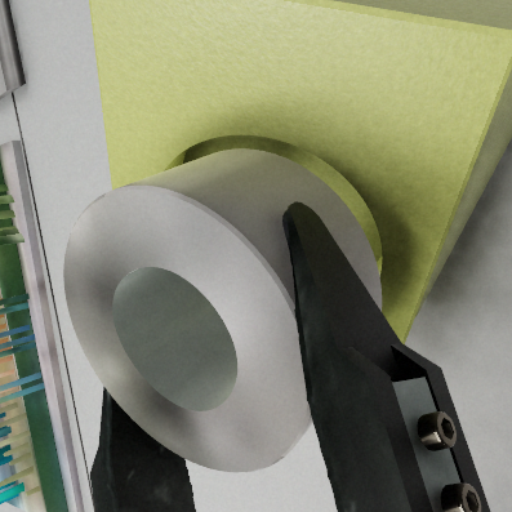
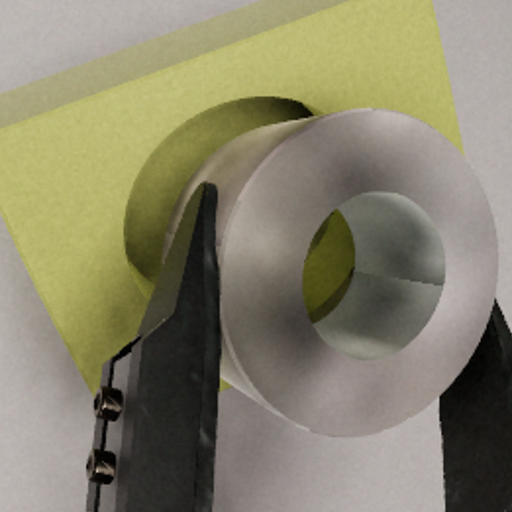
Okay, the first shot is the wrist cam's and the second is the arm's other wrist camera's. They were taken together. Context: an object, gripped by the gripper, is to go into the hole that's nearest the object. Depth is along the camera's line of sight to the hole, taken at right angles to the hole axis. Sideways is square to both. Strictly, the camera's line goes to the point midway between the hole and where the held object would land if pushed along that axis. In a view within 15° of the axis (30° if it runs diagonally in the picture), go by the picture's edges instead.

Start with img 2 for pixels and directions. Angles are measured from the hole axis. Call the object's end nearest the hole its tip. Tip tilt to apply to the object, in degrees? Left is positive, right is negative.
-16°
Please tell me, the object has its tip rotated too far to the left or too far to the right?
Too far to the left.
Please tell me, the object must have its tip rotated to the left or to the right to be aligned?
To the right.
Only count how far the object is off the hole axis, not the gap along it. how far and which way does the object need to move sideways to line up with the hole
1.2 mm left
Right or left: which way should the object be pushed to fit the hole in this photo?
It should be pushed to the left.
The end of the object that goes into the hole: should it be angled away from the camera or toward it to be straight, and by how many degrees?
Toward the camera, 10°
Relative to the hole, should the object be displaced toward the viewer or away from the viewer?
Toward the viewer
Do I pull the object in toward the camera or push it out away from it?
Pull it in toward the camera, 5.2 mm.
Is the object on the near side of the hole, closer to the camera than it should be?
No
